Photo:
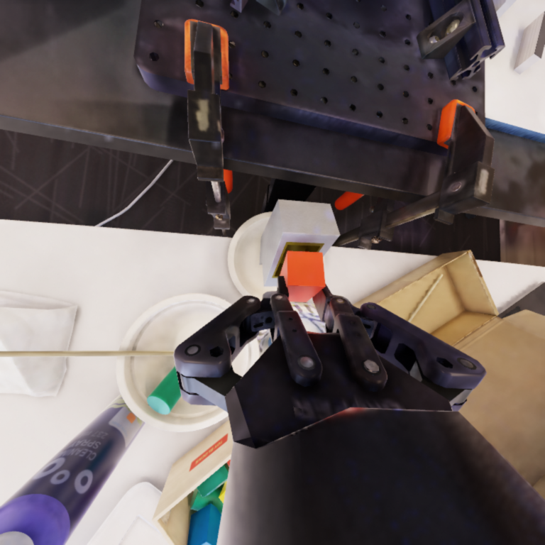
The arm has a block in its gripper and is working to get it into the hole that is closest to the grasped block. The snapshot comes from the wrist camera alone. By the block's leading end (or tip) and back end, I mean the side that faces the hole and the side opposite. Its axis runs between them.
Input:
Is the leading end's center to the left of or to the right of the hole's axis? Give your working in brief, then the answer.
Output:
Leading end at (297, 265), hole at (294, 263)
Gap along the axis ≈ 7.8 mm
Pushed straight in, it lands at (296, 258)
Its miss has a component of 2.8 px right
Scale that way ≈ 1.01 px/mm
Offset = 2.8 / 1.01 = 2.8 mm
Answer: Right

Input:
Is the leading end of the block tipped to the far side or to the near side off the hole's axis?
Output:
Near side

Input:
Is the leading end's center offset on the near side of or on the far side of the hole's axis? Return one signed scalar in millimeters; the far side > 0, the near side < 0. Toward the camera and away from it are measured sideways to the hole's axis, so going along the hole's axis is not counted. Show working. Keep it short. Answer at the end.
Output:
Leading end at (297, 265), hole at (294, 263)
Gap along the axis ≈ 7.8 mm
Pushed straight in, it lands at (296, 258)
Its miss has a component of 4.2 px to the near side
Scale that way ≈ 0.5 px/mm
Offset = 4.2 / 0.5 = 8.4 mm
Answer: -8.4

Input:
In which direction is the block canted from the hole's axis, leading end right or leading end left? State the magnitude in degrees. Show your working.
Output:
Leading end at (297, 265)
20 mm back along its center line: (298, 285)
If it were straight, that would be at (301, 284)
The difference has a component of 2.7 px left
At about 1.1 px/mm, that's 2.7 / 1.1 = 2.5 mm
Its back end leans asin(2.5 / 20) = 7° that way, so its leading end points right
Answer: 7 deg right

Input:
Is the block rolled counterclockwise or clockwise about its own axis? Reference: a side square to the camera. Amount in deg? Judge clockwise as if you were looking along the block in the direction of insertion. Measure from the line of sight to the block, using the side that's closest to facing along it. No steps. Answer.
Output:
12 deg clockwise

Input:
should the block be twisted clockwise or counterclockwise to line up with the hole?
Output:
clockwise

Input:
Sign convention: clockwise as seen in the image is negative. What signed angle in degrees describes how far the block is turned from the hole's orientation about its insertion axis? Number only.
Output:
7
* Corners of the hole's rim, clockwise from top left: (287, 244), (320, 246), (299, 276), (274, 276)
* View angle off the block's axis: 67 deg
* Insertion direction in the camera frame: [-0.09, -0.89, 0.45]
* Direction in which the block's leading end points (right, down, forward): [0.01, -0.94, 0.35]
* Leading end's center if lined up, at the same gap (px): (295, 269)
